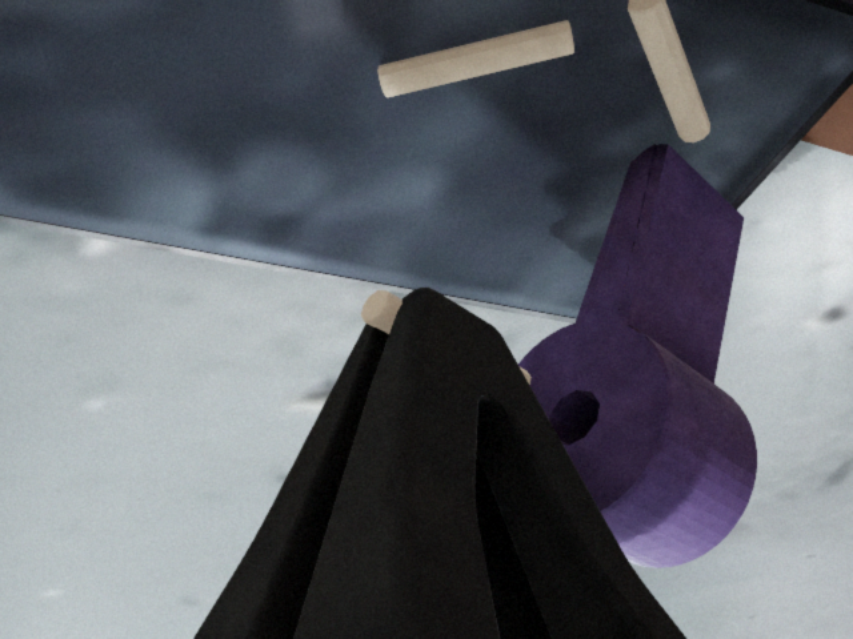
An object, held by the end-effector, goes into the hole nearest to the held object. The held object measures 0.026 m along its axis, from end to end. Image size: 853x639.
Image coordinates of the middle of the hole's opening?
(572, 417)
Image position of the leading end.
(518, 385)
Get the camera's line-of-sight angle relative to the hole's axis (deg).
41 deg
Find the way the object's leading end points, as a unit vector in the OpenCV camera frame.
[0.68, 0.39, 0.62]
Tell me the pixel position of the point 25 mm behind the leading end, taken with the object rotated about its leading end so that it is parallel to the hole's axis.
(384, 308)
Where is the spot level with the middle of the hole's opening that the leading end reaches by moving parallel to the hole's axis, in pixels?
(591, 427)
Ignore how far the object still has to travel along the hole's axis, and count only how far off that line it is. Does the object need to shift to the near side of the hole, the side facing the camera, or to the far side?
far
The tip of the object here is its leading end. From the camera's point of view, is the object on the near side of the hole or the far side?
The near side.
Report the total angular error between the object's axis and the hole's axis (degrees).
1 deg
